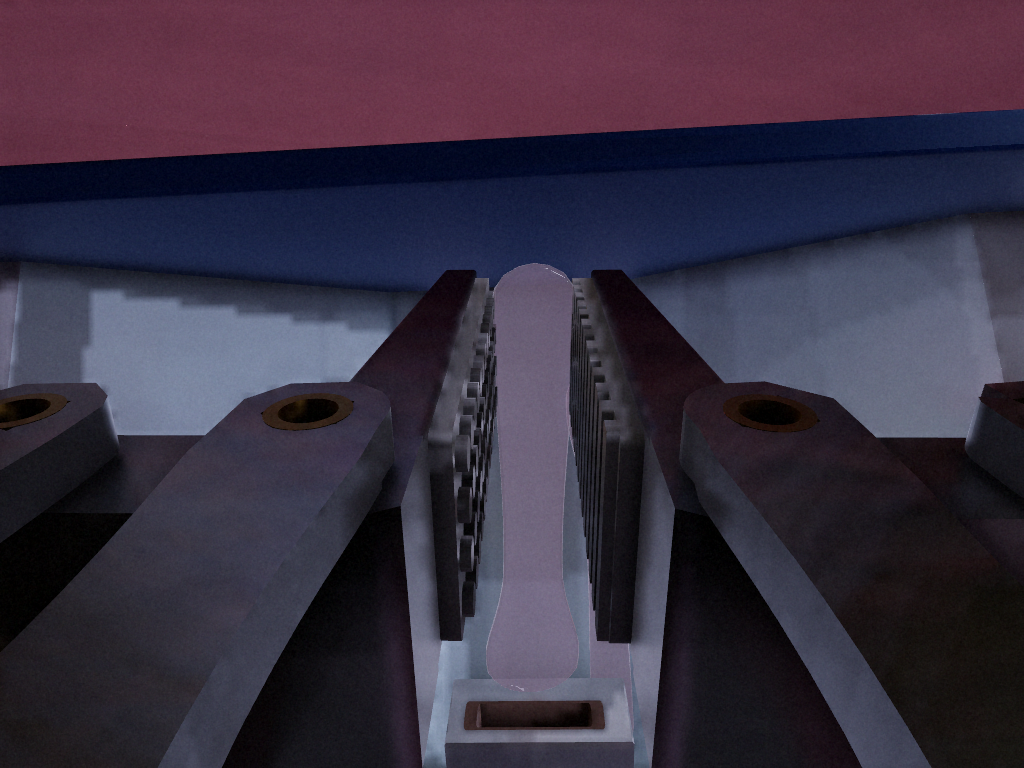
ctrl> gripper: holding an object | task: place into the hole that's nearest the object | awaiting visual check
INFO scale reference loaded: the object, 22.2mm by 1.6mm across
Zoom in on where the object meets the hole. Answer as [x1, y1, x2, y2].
[340, 288, 820, 768]
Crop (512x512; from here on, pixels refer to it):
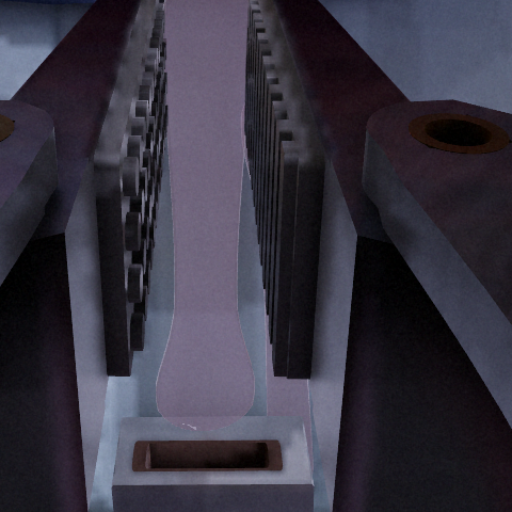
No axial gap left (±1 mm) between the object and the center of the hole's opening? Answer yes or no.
Yes
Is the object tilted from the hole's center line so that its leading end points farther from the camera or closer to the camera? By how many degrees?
Farther, 19°
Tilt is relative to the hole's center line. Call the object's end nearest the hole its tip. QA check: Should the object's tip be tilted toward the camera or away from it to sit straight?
The tip should be tilted 19° toward the camera.
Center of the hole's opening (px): [207, 455]
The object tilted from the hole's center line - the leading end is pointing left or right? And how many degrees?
Left, 1°
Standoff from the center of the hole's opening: 0.6 mm
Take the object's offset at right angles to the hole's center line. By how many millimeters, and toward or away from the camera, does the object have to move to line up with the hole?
7.5 mm toward the camera.
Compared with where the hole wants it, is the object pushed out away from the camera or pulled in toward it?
Pushed out
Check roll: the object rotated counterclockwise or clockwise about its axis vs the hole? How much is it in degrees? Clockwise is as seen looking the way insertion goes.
Counterclockwise, 4°
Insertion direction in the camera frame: [0.04, 0.94, 0.34]
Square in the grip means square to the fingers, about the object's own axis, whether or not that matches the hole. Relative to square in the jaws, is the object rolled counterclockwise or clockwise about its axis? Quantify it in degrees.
Counterclockwise, 4°
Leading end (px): [205, 428]
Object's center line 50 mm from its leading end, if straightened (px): [198, 245]
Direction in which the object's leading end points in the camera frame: [0.02, 0.77, 0.63]
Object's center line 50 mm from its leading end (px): [205, 301]
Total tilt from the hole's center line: 19°
